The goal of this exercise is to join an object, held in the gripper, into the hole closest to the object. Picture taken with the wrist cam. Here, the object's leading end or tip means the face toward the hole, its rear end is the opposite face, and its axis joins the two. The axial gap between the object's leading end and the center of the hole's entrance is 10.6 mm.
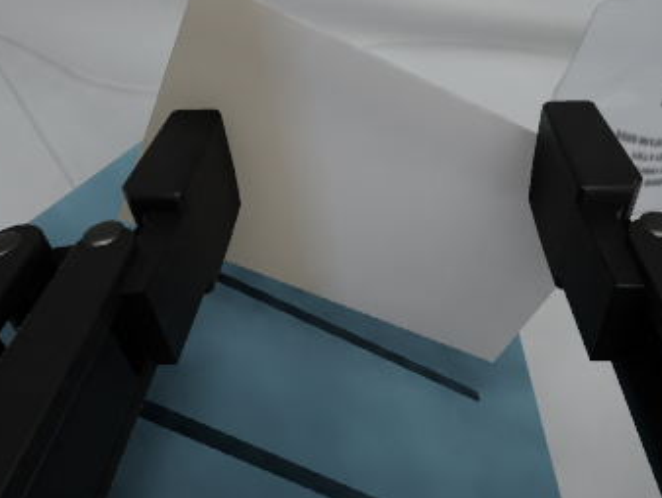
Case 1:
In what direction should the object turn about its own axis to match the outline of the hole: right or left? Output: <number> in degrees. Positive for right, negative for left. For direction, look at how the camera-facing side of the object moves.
-5
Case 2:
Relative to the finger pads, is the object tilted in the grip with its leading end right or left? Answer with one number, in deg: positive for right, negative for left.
-28
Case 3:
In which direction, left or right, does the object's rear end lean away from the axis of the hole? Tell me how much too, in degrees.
0°
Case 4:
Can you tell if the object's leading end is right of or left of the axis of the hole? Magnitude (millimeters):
Left, 2.1 mm
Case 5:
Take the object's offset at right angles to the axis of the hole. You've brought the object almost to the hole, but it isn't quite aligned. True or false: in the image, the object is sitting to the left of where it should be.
True
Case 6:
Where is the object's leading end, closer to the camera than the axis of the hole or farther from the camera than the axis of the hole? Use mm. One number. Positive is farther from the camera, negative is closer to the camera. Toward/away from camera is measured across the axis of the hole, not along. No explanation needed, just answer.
-6.1
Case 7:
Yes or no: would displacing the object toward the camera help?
No
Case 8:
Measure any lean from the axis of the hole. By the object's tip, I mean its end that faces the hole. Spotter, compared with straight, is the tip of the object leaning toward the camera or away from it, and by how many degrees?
Away from the camera, 4°
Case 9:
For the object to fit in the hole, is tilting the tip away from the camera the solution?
No
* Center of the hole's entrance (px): (315, 321)
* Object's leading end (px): (318, 294)
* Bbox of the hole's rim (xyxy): [139, 238, 479, 398]
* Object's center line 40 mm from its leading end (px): (423, 114)
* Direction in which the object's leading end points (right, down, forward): [-0.44, 0.80, 0.41]
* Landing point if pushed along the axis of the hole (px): (295, 334)
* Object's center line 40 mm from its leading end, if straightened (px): (426, 110)
